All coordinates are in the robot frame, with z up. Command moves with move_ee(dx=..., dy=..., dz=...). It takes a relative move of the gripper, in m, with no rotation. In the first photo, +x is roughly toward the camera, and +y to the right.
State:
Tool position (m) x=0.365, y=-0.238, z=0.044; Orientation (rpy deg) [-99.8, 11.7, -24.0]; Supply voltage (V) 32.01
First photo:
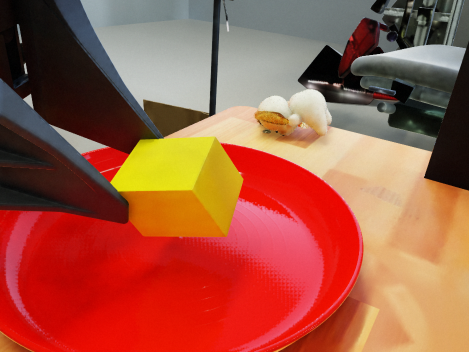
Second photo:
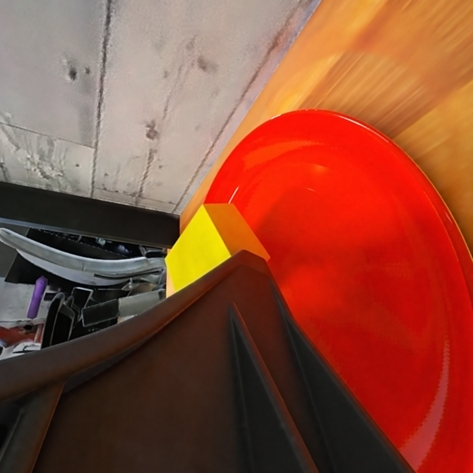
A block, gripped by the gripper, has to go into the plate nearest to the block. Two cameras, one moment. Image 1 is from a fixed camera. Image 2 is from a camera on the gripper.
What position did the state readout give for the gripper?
x=0.365, y=-0.238, z=0.044
